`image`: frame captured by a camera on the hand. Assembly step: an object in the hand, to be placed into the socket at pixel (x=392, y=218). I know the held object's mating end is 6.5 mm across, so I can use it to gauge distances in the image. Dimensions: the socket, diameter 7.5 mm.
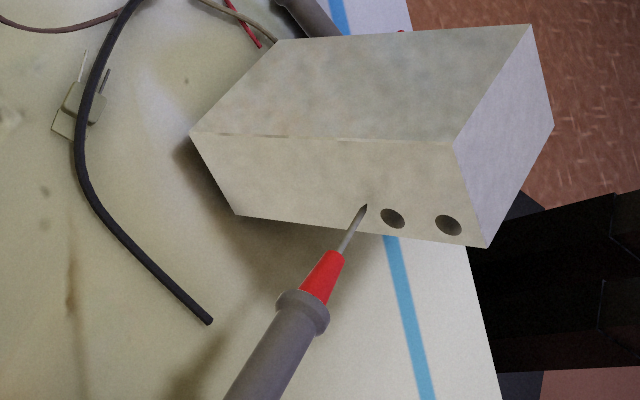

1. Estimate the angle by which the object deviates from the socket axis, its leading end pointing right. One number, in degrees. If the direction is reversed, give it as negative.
-3

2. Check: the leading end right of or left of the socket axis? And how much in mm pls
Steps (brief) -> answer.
Leading end at (367, 203), socket at (392, 218)
Gap along the axis ≈ 0.1 mm
Pushed straight in, it lands at (367, 202)
Its miss has a component of 29.7 px left
Scale that way ≈ 3.67 px/mm
Offset = 29.7 / 3.67 = 8.1 mm
So: 8.1 mm left

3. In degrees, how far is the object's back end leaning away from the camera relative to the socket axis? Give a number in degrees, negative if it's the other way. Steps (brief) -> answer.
Leading end at (367, 203)
50 mm back along its center line: (285, 340)
If it were straight, that would be at (267, 343)
The difference has a component of 11.3 px toward the camera
At about 1.7 px/mm, that's 11.3 / 1.7 = 6.6 mm
Its back end leans asin(6.6 / 50) = 8° that way, so its leading end points away from the camera
So: -8
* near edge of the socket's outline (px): (397, 212)
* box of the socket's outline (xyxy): [380, 208, 404, 228]
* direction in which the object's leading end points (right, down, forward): [0.42, -0.63, 0.66]
